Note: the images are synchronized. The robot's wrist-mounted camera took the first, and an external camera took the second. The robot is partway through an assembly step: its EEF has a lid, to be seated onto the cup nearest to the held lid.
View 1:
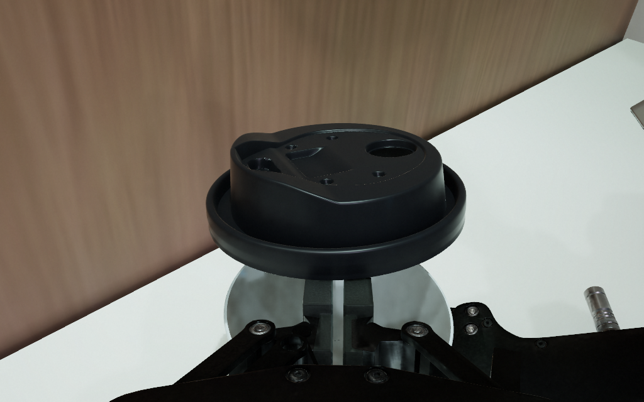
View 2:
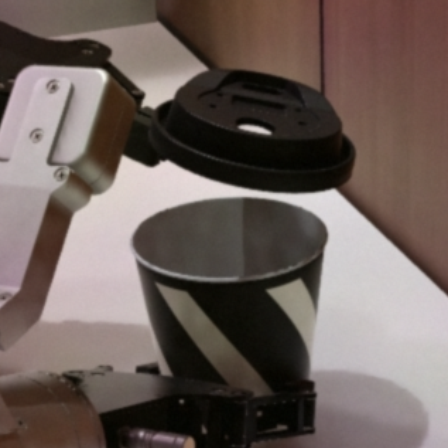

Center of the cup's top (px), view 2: x=229, y=235
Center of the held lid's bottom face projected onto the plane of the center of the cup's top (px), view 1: x=327, y=286
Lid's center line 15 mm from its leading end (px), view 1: x=334, y=169
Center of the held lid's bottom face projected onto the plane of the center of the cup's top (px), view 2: x=254, y=234
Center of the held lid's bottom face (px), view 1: x=335, y=208
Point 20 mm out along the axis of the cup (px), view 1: x=344, y=268

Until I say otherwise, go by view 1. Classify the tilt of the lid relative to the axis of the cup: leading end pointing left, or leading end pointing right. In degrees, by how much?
7° right

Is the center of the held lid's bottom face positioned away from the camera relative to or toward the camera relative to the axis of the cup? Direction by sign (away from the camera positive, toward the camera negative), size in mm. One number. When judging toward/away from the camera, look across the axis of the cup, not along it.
9.7
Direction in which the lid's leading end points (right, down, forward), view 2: [-0.19, 0.89, 0.41]

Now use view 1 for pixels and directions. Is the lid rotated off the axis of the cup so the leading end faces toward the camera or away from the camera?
Toward

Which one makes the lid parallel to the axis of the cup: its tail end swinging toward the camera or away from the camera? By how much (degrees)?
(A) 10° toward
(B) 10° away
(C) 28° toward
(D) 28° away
A
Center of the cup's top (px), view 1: x=339, y=306
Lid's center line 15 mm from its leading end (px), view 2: x=257, y=119

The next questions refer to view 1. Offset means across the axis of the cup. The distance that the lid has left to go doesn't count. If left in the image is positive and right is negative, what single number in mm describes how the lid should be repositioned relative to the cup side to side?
-5.5 mm
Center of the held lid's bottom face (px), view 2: x=251, y=151
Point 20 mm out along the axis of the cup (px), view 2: x=227, y=193

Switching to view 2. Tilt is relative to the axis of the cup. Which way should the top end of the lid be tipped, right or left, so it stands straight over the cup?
It should be tipped left.

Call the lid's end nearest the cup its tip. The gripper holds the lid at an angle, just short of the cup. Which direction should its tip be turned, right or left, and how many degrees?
Right, 13 degrees

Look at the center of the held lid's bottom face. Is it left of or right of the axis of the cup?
Right

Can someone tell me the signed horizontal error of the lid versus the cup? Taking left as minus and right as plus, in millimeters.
+11.2 mm
